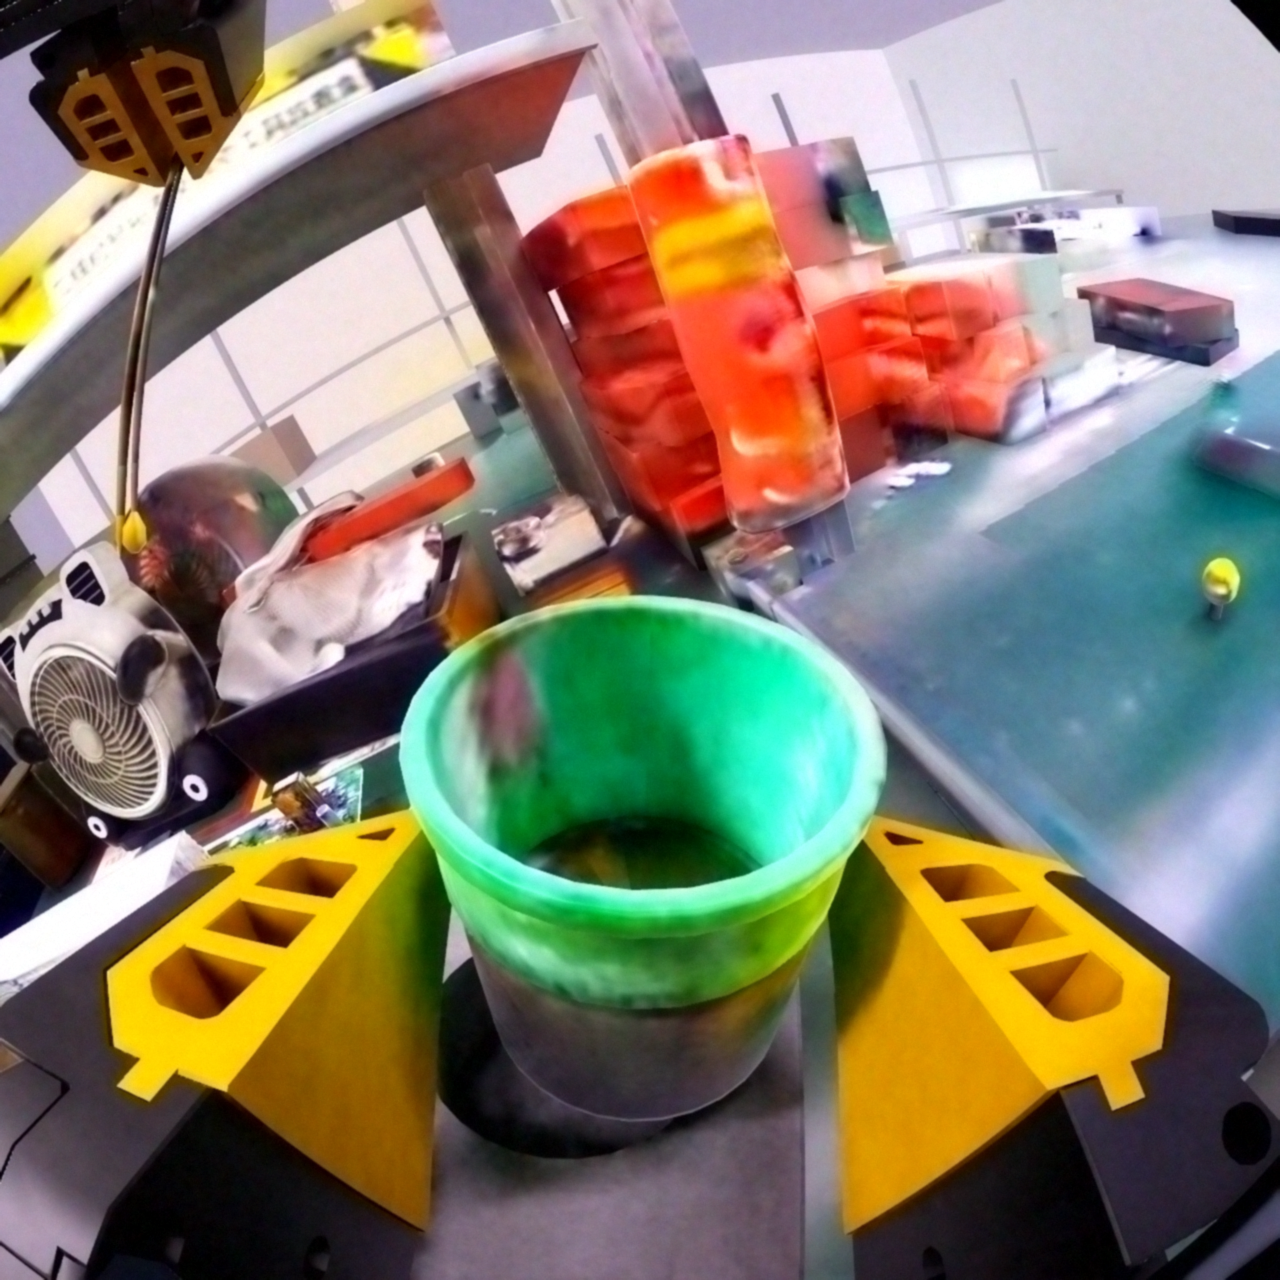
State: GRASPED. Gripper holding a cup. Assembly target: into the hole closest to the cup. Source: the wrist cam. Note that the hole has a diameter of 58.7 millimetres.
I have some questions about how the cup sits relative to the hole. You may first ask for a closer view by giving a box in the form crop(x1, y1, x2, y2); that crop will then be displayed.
crop(210, 470, 1000, 1260)
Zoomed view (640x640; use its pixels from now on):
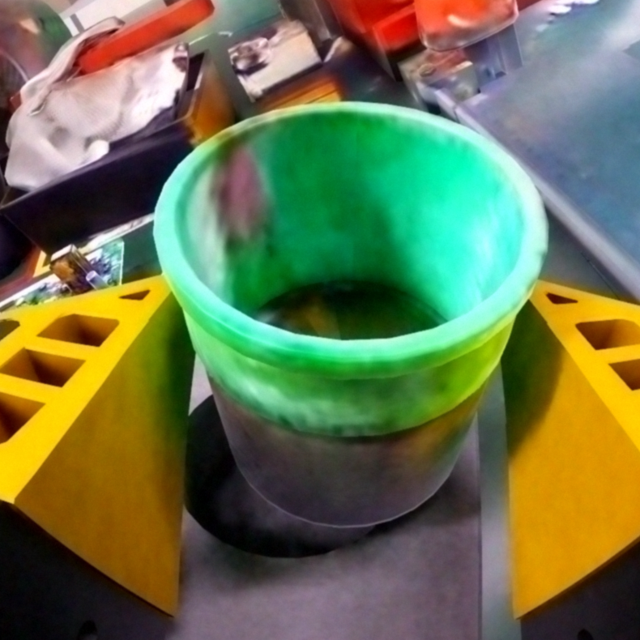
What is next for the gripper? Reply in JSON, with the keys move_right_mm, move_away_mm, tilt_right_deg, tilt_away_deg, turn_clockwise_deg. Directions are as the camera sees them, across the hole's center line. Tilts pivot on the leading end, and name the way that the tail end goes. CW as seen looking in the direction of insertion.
{"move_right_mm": -14.5, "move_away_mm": -3.7, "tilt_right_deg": 1, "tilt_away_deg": 10, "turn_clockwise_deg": 0}
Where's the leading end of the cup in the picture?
(345, 419)
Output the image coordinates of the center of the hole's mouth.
(287, 454)
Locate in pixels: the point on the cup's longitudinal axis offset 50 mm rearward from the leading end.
(349, 289)
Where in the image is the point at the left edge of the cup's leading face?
(228, 419)
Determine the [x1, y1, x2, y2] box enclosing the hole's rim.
[172, 372, 404, 557]
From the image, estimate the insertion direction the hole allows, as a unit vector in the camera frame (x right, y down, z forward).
[-0.03, 0.93, 0.37]
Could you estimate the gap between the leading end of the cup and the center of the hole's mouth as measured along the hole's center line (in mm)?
10 mm
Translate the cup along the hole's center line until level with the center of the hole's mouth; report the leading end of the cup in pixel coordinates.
(344, 442)
